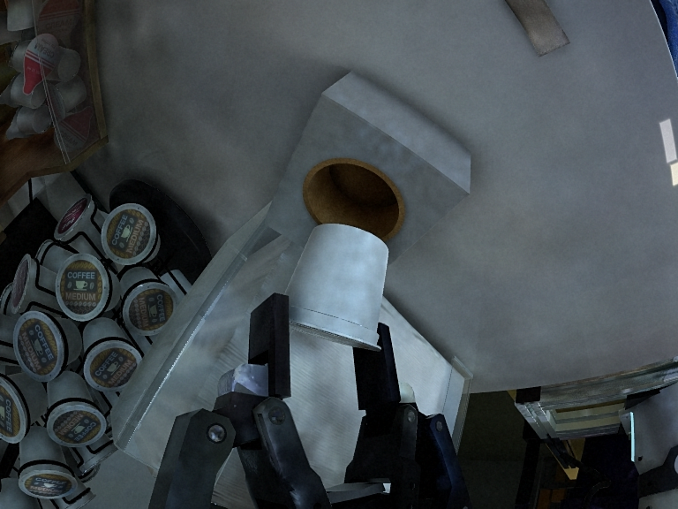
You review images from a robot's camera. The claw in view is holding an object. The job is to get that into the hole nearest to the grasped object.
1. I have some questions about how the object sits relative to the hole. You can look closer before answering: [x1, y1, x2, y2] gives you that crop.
[180, 50, 480, 350]
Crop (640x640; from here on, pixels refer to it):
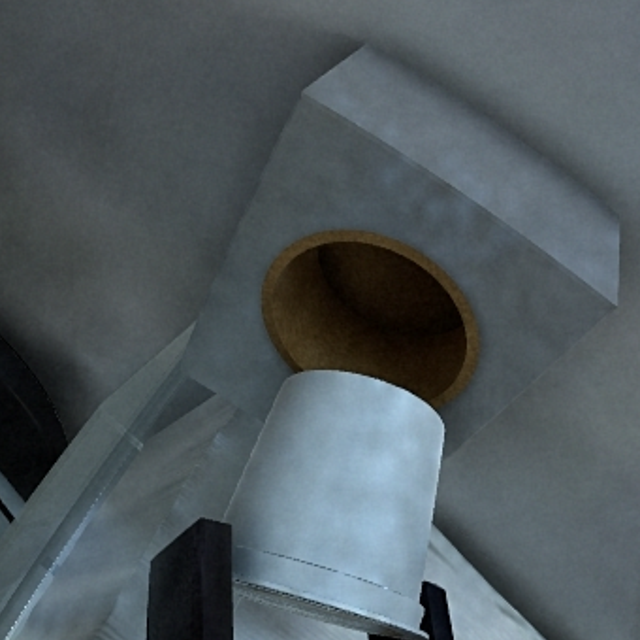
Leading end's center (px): (363, 409)

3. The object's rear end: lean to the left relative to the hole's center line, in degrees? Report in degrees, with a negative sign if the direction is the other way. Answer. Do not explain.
-9
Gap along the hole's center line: 7.5 mm
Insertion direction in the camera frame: [0.34, -0.70, 0.63]
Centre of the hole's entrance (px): (365, 331)

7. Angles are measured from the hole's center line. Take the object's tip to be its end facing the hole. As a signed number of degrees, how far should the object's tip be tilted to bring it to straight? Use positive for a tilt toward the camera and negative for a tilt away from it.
-20°

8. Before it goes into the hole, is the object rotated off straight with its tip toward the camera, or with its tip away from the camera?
It's rotated with its tip toward the camera.
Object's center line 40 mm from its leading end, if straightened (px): (292, 557)
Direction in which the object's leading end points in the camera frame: [0.27, -0.91, 0.32]

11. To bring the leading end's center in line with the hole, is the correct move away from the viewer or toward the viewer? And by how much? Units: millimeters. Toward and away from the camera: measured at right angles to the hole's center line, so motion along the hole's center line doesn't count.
Toward, 13.9 mm
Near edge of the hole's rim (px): (402, 254)
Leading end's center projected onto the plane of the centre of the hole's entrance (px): (373, 386)
